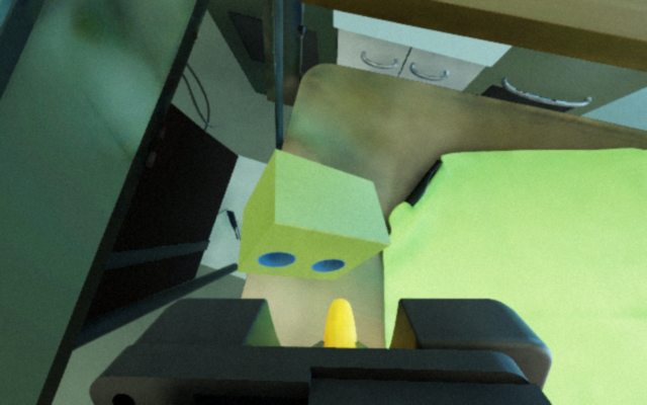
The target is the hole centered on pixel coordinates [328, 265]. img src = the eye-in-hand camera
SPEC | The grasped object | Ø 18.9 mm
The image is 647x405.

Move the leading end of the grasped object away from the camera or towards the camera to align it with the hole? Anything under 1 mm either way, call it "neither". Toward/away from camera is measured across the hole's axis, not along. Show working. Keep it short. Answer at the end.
Leading end at x=340, y=298, hole at x=328, y=265
Gap along the axis ≈ 17.3 mm
Pushed straight in, it lands at x=336, y=271
Its miss has a component of 6.3 px away from the camera
Scale that way ≈ 0.55 px/mm
Offset = 6.3 / 0.55 = 11.5 mm
Answer: Towards
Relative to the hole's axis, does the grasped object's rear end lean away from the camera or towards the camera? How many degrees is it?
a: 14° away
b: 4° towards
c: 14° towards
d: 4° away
a
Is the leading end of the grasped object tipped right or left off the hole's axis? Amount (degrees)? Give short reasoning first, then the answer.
Leading end at x=340, y=298
20 mm back along its center line: x=340, y=335
If it were straight, that would be at x=345, y=335
The difference has a component of 5.5 px left
At about 1.74 px/mm, that's 5.5 / 1.74 = 3.2 mm
Its rear end leans asin(3.2 / 20) = 9° that way, so its leading end points right
Answer: 9° right
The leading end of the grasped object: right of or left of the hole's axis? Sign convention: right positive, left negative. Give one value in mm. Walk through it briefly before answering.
Leading end at x=340, y=298, hole at x=328, y=265
Gap along the axis ≈ 17.3 mm
Pushed straight in, it lands at x=336, y=271
Its miss has a component of 7.4 px right
Scale that way ≈ 1.57 px/mm
Offset = 7.4 / 1.57 = 4.7 mm
Answer: +4.7
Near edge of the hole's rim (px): x=327, y=259
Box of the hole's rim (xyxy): [312, 259, 344, 271]
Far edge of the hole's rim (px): x=329, y=271
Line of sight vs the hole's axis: 69°
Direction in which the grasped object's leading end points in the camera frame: [0.04, -0.93, 0.36]
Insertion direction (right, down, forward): [-0.11, -0.81, 0.58]
